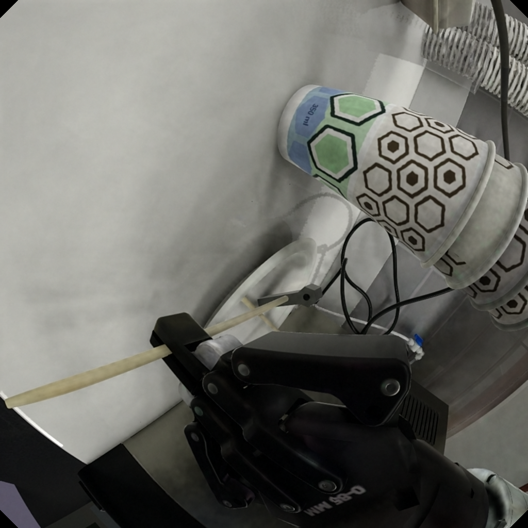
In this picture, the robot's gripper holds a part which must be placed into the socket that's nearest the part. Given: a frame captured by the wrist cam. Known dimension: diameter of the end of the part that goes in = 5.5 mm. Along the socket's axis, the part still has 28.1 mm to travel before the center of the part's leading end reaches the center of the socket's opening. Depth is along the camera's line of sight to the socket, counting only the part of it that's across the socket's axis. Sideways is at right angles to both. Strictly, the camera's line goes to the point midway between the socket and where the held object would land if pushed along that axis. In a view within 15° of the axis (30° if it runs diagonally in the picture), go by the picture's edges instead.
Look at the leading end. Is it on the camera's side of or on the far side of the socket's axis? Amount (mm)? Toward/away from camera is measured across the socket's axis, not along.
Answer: far side, 8.9 mm
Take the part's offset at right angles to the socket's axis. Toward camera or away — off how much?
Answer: 8.9 mm away from the camera.
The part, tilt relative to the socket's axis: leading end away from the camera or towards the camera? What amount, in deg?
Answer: towards, 0.4°
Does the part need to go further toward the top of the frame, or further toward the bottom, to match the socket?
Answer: Further toward the bottom
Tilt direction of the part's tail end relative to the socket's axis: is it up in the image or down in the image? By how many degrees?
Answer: down, 0.4°
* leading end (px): [285, 298]
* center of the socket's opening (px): [306, 297]
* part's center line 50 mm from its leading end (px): [261, 309]
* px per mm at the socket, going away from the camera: 0.9
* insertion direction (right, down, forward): [0.46, -0.04, 0.89]
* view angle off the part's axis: 24.6°
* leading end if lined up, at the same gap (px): [297, 302]
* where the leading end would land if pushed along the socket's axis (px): [295, 293]
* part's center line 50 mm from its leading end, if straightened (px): [261, 309]
